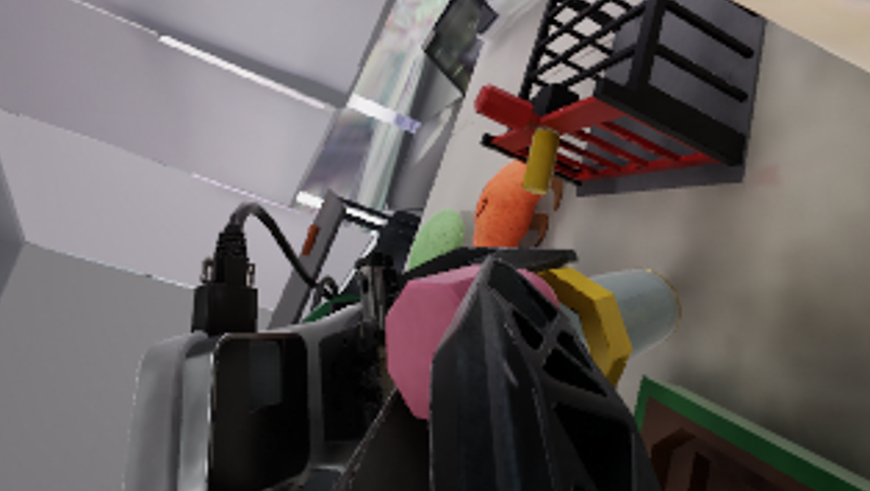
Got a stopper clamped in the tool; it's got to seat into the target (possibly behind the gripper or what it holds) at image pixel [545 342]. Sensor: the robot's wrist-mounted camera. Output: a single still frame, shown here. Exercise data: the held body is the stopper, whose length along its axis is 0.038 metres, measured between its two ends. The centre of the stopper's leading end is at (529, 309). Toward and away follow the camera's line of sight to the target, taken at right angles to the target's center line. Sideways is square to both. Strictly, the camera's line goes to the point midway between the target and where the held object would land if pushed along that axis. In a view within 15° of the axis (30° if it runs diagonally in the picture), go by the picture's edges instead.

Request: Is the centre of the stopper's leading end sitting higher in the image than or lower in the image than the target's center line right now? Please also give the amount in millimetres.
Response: Higher, 9 mm
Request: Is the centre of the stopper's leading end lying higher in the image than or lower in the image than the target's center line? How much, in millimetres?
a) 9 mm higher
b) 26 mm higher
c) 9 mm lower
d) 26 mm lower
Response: a
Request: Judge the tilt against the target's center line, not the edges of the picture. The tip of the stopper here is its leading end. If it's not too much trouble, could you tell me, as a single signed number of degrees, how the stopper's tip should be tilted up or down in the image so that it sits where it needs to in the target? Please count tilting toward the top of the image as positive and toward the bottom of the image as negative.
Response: -5°
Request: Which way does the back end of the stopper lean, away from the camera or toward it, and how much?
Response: Away from the camera, 3 degrees.
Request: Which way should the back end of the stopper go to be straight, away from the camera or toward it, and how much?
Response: Toward the camera, 3 degrees.
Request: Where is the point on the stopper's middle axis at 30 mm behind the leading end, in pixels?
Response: (454, 341)
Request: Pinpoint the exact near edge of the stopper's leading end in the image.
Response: (560, 299)
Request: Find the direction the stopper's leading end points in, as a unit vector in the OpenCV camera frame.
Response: [0.62, 0.06, 0.78]
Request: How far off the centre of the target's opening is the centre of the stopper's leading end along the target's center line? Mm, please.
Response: 5 mm
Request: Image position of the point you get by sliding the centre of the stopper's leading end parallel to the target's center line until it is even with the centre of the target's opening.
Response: (539, 306)
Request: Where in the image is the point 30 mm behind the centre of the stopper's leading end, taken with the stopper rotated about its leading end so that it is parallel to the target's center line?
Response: (456, 327)
